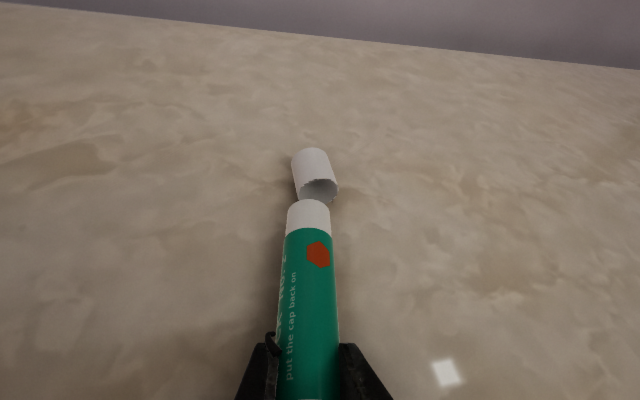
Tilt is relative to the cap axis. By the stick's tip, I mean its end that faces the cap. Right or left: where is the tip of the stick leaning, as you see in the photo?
right
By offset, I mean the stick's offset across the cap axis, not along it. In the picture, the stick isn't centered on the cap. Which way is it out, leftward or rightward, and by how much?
Leftward, 6.4 mm
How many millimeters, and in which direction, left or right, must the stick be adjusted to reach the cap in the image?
6.4 mm, right
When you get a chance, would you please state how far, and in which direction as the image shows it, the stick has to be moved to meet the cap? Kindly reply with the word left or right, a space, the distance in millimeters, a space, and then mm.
right 6.4 mm
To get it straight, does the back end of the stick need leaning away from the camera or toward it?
Away from the camera
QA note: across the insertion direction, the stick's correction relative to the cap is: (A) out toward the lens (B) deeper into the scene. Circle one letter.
B
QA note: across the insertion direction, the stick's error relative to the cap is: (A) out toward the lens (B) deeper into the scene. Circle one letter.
A
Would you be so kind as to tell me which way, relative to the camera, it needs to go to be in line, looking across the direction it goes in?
Away from the camera
